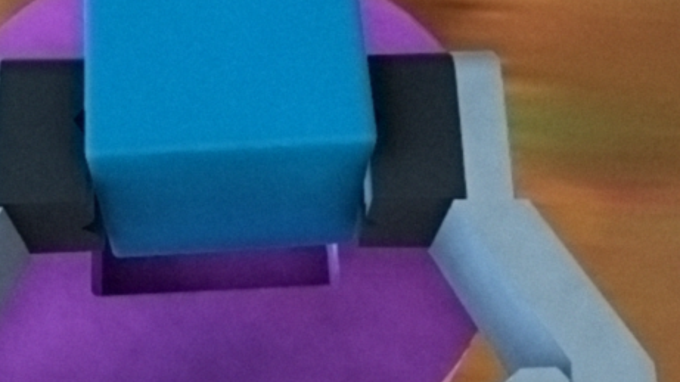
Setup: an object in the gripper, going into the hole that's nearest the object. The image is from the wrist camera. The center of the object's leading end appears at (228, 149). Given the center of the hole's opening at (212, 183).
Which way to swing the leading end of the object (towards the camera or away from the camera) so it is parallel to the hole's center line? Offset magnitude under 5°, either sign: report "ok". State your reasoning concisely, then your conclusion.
Leading end at (228, 149)
20 mm back along its center line: (225, 70)
If it were straight, that would be at (227, 67)
The difference has a component of 3.2 px towards the camera
At about 7.91 px/mm, that's 3.2 / 7.91 = 0.4 mm
Its tail end leans asin(0.4 / 20) = 1° that way, so its leading end points away from the camera
So: ok
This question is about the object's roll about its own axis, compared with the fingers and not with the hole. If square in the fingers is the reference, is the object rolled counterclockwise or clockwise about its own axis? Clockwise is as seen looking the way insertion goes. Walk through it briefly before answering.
Across its leading end, its midline runs from (111, 156) to (343, 143)
Square in the fingers, that would run from (111, 151) to (344, 147)
So it's rolled about 3° counterclockwise
So: Counterclockwise
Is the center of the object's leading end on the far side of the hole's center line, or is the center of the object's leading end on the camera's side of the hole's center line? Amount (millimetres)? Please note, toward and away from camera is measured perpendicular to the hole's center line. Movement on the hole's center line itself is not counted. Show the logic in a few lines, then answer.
Leading end at (228, 149), hole at (212, 183)
Gap along the axis ≈ 15.8 mm
Pushed straight in, it lands at (229, 202)
Its miss has a component of 19.8 px towards the camera
Scale that way ≈ 6.72 px/mm
Offset = 19.8 / 6.72 = 2.9 mm
So: 2.9 mm to the camera's side
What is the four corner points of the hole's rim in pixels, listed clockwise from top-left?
(93, 90), (321, 80), (340, 284), (90, 296)
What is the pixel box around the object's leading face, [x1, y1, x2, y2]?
[110, 49, 355, 260]
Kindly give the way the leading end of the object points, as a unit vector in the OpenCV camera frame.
[-0.02, 0.46, 0.89]
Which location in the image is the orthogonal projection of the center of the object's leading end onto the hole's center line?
(209, 129)
